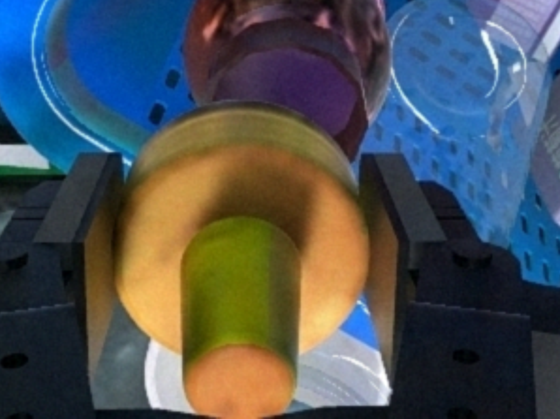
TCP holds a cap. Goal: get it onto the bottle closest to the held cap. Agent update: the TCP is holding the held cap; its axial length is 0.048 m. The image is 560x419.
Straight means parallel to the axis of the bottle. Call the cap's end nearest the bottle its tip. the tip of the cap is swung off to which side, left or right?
left

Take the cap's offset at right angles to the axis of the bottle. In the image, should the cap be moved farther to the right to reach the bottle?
Yes
